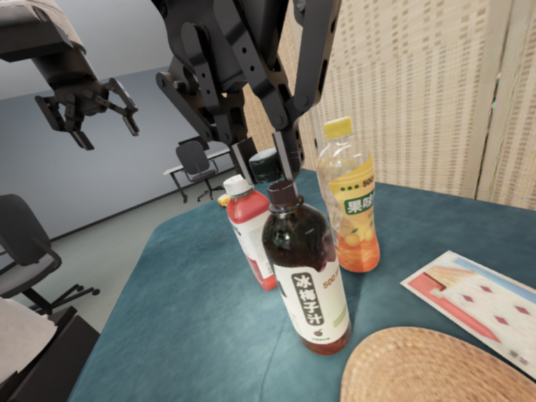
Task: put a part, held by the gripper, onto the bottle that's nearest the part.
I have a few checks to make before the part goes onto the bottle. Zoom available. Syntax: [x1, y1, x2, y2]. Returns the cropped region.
[220, 130, 320, 230]
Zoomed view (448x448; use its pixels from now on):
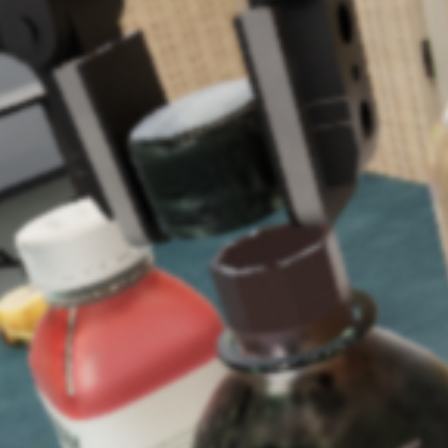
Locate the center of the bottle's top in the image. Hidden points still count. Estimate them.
x=270, y=245
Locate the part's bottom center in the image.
x=233, y=200
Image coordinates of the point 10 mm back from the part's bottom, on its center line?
x=215, y=152
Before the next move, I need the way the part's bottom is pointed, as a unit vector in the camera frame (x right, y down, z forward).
[0.34, 0.81, 0.48]
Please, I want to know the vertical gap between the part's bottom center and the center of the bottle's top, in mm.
8 mm
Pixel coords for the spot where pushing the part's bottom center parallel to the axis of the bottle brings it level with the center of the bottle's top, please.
x=246, y=240
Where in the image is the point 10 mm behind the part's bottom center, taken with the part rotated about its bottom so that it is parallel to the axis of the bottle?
x=217, y=150
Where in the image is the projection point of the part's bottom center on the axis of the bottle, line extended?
x=258, y=203
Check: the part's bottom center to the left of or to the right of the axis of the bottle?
left
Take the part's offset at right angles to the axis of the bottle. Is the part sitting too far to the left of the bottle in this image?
Yes
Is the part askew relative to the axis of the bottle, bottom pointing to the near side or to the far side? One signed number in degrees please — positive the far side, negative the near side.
+6
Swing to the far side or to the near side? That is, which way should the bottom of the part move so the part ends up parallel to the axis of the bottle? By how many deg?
near side, 6°
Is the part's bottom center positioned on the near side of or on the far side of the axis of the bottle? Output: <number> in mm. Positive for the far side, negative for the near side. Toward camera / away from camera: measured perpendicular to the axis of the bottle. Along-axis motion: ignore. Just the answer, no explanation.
+7
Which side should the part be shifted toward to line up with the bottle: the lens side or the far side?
the lens side
